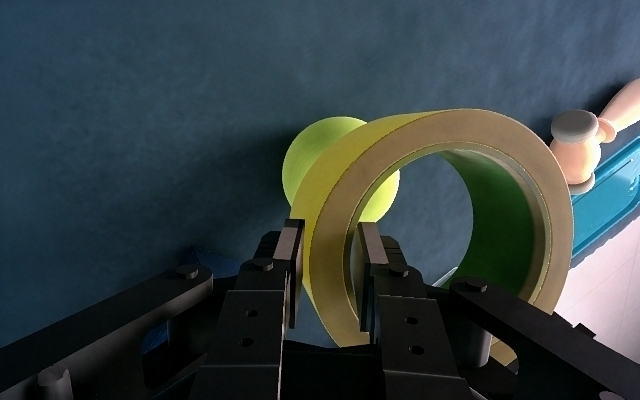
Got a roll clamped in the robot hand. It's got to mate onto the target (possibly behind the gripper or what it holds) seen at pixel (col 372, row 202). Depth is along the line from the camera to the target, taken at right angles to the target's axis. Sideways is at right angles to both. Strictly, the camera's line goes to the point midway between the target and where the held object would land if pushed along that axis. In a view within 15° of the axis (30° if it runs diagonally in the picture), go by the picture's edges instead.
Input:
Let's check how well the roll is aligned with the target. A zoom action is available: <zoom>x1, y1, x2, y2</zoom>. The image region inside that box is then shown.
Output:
<zoom>290, 40, 600, 350</zoom>
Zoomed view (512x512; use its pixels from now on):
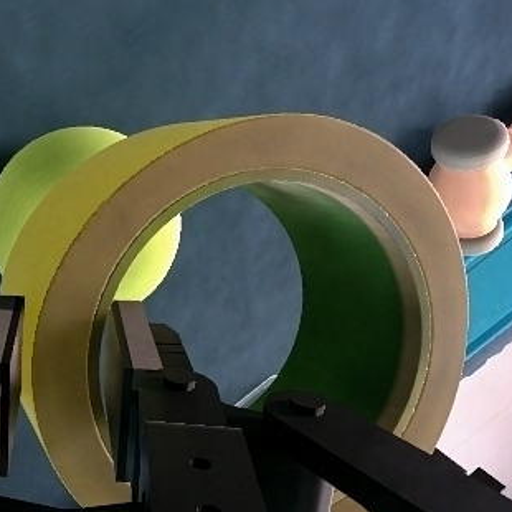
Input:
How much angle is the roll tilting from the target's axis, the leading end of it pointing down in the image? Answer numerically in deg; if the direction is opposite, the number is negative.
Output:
5
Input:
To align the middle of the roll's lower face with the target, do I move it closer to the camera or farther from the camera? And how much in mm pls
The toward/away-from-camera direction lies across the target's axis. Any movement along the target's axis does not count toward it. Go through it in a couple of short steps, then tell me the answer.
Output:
Leading end at (181,306), target at (135,268)
Gap along the axis ≈ 22.5 mm
Pushed straight on, it lands at (136,269)
Its miss has a component of 0.9 px farther from the camera
Scale that way ≈ 2.25 px/mm
Offset = 0.9 / 2.25 = 0.4 mm
So: Closer, 0.4 mm
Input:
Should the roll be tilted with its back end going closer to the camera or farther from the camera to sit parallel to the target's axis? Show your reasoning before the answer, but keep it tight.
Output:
If it were straight, the roll would be seen about 51° from end-on
It's seen about 25° from end-on
Its back end leans 51 - 25 = 26° closer to the camera, so its leading end points farther from the camera
So: Farther
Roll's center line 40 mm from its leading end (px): (248,343)
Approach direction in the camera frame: [-0.47, -0.47, 0.75]
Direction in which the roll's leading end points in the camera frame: [-0.21, -0.15, 0.97]
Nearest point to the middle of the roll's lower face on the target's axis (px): (180,306)
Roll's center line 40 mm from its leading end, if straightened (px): (281,392)
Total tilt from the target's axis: 27 deg
